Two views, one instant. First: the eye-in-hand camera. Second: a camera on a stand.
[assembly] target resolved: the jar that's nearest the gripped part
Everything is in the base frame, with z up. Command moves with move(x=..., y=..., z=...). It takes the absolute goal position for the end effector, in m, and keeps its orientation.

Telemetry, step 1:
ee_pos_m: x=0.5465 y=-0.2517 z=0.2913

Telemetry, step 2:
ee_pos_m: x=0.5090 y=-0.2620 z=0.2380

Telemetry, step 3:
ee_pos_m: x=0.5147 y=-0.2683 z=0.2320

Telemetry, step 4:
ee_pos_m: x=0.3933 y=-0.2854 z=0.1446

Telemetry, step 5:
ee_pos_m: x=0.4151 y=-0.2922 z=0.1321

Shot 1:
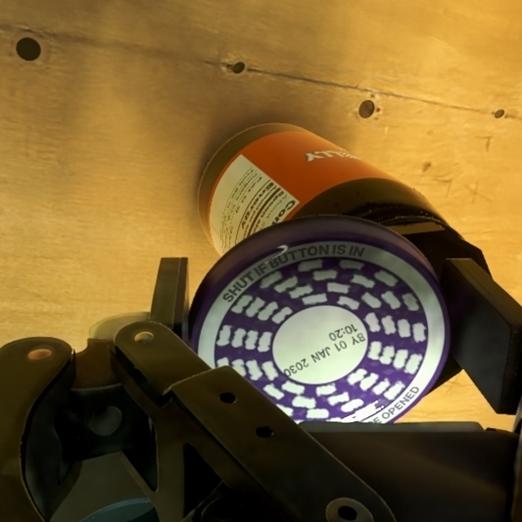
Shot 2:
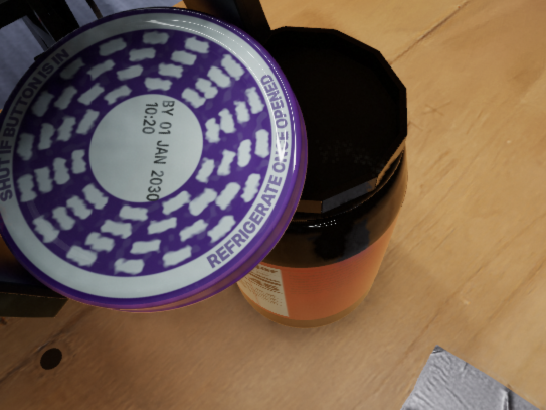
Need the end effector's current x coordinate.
0.4151
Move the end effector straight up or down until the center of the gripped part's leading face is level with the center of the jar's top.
move(x=0.4151, y=-0.2922, z=0.1181)
